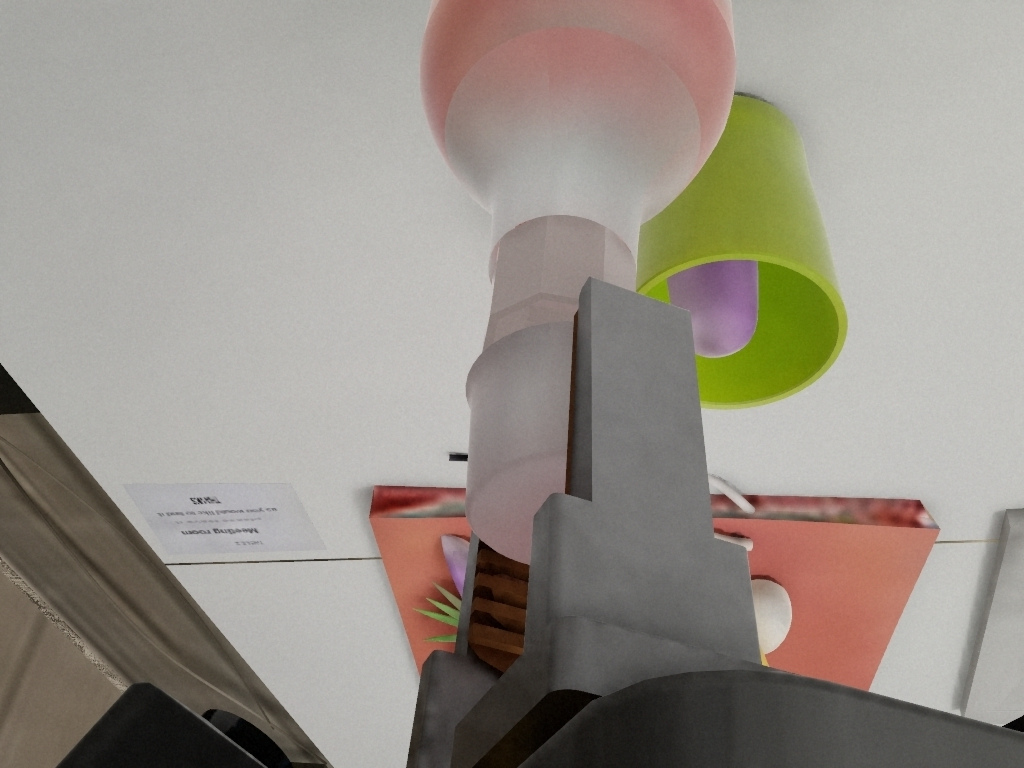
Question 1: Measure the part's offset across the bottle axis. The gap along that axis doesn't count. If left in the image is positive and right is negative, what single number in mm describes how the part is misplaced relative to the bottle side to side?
-3 mm
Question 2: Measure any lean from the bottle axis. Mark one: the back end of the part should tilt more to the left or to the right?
left
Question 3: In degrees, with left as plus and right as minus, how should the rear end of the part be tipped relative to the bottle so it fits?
+4°
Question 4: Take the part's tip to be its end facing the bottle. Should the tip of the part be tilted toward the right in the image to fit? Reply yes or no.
yes
